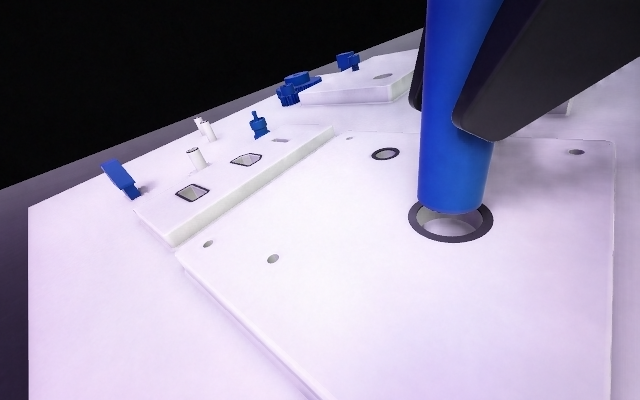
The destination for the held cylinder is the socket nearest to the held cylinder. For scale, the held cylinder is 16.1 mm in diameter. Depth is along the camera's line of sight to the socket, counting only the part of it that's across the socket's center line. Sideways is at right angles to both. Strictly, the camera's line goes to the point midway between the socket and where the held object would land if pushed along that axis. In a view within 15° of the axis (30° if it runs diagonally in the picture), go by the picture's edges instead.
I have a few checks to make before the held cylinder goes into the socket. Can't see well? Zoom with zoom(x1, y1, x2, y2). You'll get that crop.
zoom(240, 10, 590, 360)
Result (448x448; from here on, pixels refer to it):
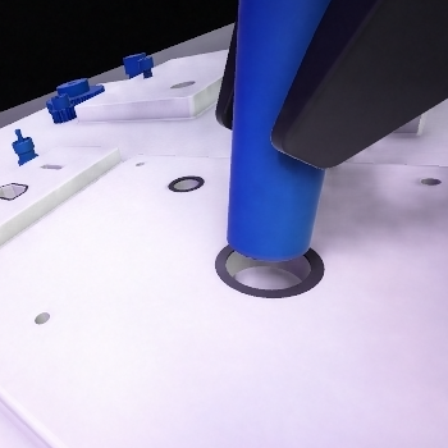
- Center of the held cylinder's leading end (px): [266, 241]
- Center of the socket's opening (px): [266, 263]
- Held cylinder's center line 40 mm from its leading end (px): [294, 20]
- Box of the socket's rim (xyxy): [225, 241, 310, 289]
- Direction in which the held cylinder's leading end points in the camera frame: [0.15, 0.84, 0.52]
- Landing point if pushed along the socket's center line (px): [265, 262]
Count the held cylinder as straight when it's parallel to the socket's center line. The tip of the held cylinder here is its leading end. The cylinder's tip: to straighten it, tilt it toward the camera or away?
Away, by 3.8°.
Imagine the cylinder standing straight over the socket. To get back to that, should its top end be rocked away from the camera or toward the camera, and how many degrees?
Toward the camera, 3.8 degrees.
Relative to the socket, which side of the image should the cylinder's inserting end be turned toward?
Right
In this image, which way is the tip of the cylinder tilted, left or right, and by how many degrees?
Left, 4.4 degrees
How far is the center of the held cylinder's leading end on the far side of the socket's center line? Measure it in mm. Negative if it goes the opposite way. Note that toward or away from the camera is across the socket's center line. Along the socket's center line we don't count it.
0.2
